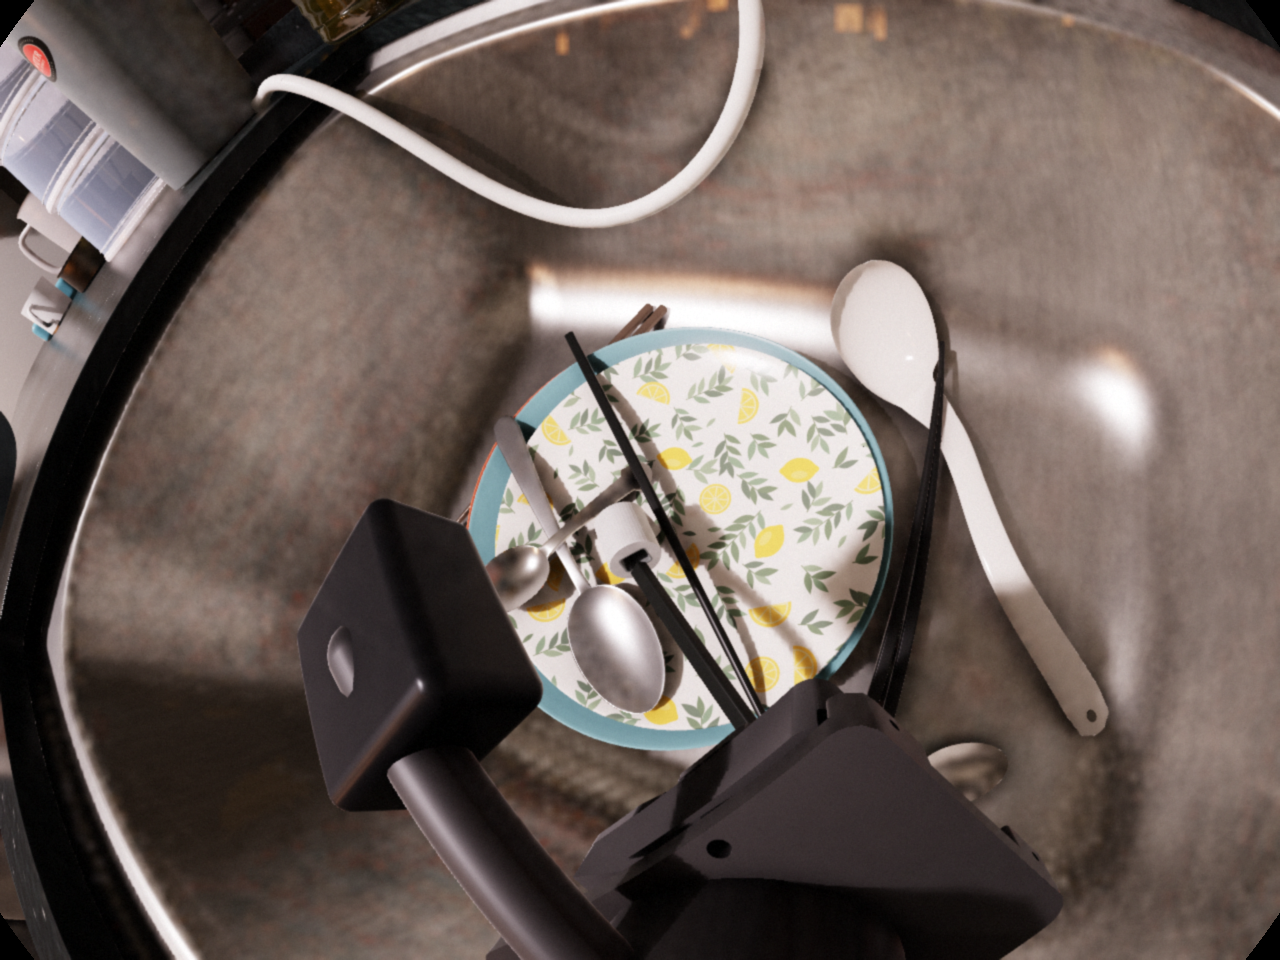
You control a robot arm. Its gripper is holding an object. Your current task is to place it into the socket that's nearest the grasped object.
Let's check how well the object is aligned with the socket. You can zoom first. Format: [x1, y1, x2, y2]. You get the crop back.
[590, 520, 690, 620]
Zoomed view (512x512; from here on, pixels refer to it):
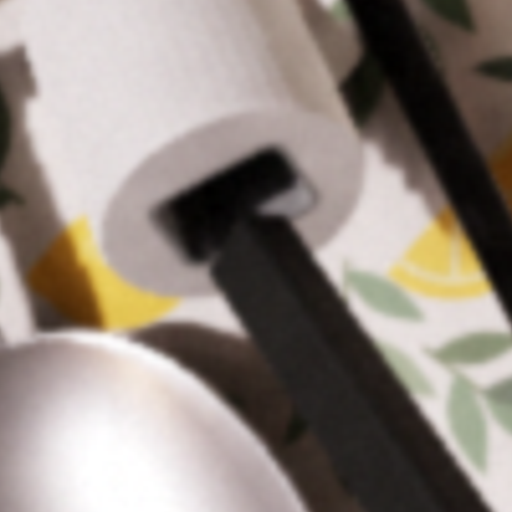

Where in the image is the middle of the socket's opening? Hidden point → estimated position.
(234, 207)

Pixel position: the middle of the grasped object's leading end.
(244, 241)

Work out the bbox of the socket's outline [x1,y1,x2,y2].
[150, 143, 317, 267]

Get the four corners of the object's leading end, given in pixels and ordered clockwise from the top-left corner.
(236, 208), (287, 209), (252, 273), (201, 273)

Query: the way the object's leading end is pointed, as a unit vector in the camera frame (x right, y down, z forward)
[-0.45, -0.55, 0.70]

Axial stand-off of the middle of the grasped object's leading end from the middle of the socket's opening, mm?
3.1 mm

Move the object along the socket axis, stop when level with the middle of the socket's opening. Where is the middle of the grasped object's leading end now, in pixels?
(232, 213)

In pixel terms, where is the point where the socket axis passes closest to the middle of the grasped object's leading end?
(246, 235)

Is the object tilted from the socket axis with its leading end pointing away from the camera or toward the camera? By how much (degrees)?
Away, 1 degree

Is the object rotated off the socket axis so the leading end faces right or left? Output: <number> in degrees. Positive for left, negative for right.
9

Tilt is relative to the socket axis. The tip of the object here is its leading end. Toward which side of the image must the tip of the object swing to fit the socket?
Right

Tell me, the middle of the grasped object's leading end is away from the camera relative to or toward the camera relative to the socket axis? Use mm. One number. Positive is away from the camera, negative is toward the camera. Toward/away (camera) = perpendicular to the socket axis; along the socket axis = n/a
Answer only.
0.7

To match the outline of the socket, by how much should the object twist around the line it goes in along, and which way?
Clockwise, 39°.
